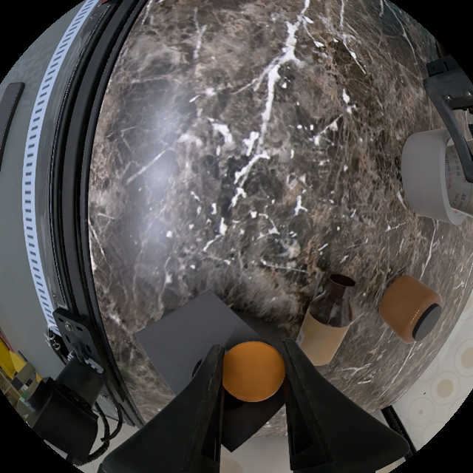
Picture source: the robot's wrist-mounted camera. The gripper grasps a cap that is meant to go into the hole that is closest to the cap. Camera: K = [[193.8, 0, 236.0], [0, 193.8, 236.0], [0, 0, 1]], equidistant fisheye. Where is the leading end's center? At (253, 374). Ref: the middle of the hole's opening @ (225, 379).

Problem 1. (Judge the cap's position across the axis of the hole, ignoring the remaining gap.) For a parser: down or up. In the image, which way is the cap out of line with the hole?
up

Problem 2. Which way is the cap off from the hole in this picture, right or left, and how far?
Right, 15.2 mm

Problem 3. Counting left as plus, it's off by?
-15.2 mm

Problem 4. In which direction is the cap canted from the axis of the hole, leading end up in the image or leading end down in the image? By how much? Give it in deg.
0°

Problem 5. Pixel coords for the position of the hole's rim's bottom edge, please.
(224, 410)

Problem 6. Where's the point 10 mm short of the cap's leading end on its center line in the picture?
(252, 370)

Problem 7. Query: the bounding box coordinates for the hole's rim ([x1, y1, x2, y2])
[191, 350, 257, 410]

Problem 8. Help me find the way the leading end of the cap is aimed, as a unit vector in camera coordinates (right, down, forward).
[0.11, 0.79, 0.61]

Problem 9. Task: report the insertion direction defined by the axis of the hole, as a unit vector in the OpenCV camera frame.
[-0.09, 0.79, 0.61]

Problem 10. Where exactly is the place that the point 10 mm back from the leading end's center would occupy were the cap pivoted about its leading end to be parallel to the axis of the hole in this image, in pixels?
(256, 370)

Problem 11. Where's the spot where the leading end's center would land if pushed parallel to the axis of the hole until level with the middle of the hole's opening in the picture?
(252, 375)

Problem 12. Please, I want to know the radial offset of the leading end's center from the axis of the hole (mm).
15.4 mm

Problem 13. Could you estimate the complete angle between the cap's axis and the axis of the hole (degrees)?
12°
